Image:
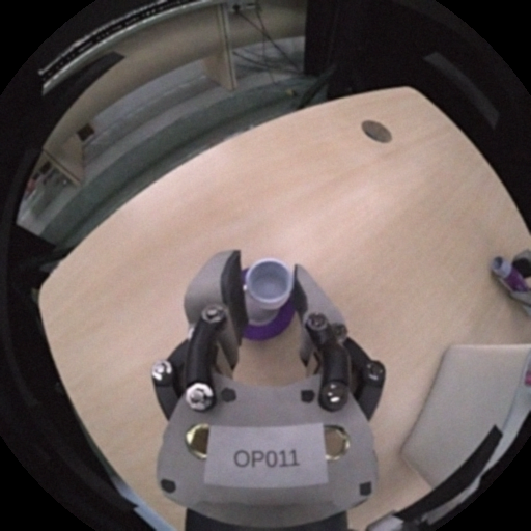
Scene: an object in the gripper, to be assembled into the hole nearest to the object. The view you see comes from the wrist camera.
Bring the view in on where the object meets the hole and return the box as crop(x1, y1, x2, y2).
crop(210, 240, 320, 350)
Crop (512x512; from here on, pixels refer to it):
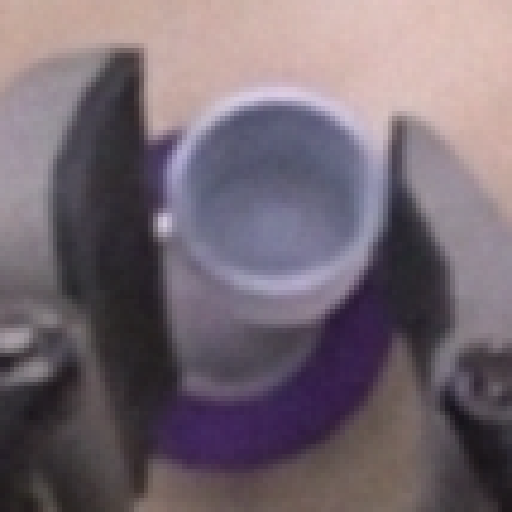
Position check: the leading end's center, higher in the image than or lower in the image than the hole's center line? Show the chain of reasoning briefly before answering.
Leading end at (279, 248), hole at (223, 295)
Gap along the axis ≈ 13.6 mm
Pushed straight in, it lands at (279, 257)
Its miss has a component of 38.7 px toward the top of the picture
Scale that way ≈ 6.1 px/mm
Offset = 38.7 / 6.1 = 6.3 mm
=> higher
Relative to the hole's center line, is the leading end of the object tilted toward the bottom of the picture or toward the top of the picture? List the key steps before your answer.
Leading end at (279, 248)
20 mm back along its center line: (277, 194)
If it were straight, that would be at (278, 231)
The difference has a component of 38.2 px toward the top of the picture
At about 7.54 px/mm, that's 38.2 / 7.54 = 5.1 mm
Its tail end leans asin(5.1 / 20) = 15° that way, so its leading end points toward the bottom of the picture
=> down
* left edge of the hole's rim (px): (137, 295)
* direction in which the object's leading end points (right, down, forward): [0.03, 0.47, 0.88]
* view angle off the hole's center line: 5°
